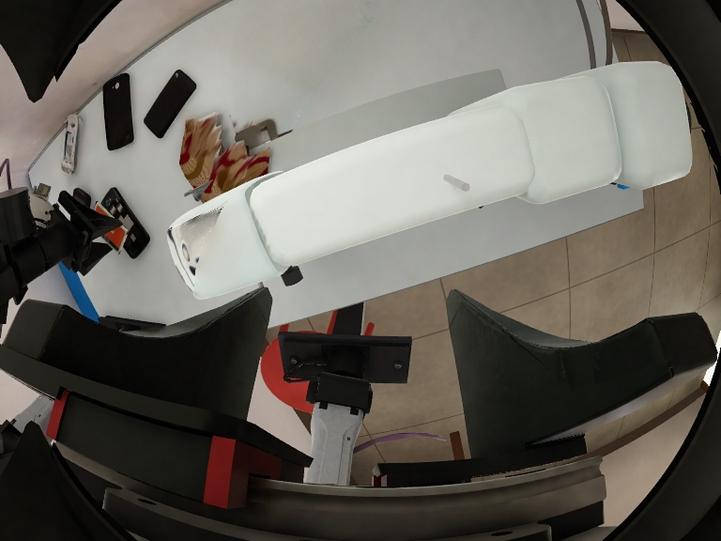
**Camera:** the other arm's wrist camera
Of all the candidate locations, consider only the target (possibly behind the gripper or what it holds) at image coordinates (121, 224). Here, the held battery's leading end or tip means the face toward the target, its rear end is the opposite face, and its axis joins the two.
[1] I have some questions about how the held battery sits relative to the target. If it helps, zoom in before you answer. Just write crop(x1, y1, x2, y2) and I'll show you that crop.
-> crop(80, 180, 180, 280)
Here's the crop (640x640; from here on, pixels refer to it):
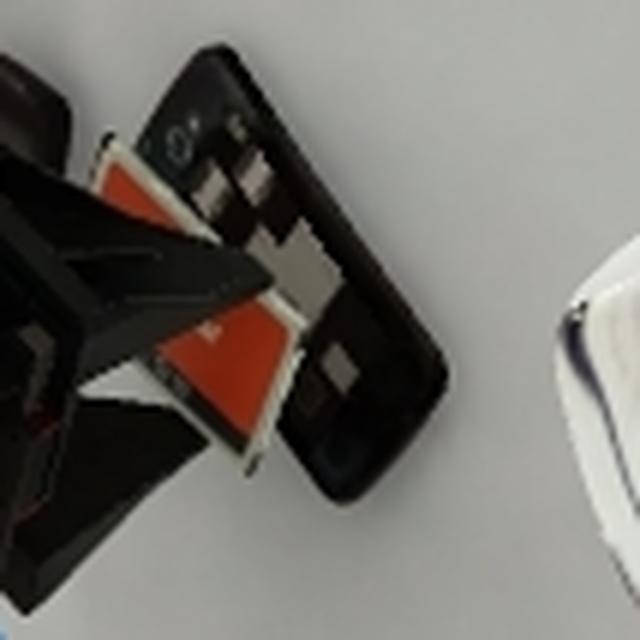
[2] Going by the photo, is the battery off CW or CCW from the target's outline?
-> It's off 10.8° CCW.
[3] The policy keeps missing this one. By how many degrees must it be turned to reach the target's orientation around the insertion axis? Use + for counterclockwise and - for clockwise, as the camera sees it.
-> -10.8°
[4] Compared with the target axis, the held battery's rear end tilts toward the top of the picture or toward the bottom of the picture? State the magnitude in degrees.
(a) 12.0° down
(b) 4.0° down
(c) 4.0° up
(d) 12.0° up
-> b
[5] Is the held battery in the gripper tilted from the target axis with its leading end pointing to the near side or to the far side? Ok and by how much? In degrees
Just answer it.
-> Far side, 2.2°
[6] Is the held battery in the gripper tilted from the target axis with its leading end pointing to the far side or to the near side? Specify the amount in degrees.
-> Far side, 2.2°
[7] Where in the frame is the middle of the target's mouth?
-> [263, 284]
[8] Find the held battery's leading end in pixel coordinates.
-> [181, 303]
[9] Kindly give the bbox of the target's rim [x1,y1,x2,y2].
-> [149, 103, 390, 459]
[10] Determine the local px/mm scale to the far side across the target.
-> 2.2
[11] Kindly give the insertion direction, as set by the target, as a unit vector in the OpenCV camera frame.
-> [0.05, -0.38, 0.92]
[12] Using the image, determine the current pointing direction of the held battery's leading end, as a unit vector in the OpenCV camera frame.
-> [0.00, -0.44, 0.90]
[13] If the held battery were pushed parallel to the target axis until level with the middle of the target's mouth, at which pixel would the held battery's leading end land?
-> [260, 269]
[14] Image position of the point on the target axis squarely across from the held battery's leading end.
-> [184, 318]
